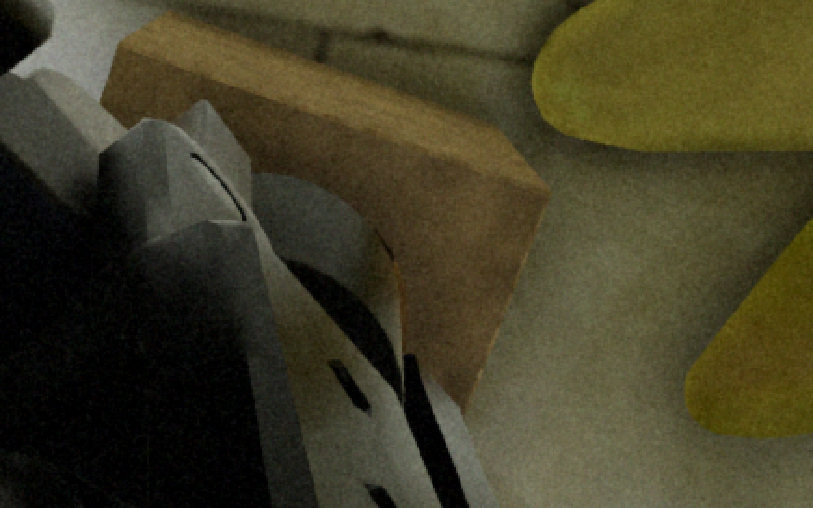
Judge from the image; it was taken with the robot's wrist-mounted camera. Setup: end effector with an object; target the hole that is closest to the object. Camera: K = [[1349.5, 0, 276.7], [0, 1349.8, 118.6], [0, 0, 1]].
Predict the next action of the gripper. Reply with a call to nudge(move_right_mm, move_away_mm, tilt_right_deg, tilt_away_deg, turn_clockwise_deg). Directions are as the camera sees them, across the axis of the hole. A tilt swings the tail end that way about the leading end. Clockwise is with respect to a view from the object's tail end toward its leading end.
nudge(0.3, 6.6, 0, -5, 0)
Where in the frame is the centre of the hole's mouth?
(260, 319)
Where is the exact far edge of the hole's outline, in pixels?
(239, 458)
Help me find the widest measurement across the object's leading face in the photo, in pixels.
277 px
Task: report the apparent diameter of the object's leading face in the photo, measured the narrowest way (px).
256 px
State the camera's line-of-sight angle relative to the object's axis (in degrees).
21 degrees
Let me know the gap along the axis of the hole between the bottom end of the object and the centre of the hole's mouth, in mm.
16.2 mm
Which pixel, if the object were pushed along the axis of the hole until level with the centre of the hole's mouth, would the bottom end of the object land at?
(266, 261)
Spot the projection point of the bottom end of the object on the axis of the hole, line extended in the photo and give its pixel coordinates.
(253, 367)
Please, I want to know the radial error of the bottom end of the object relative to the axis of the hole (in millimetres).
6.6 mm
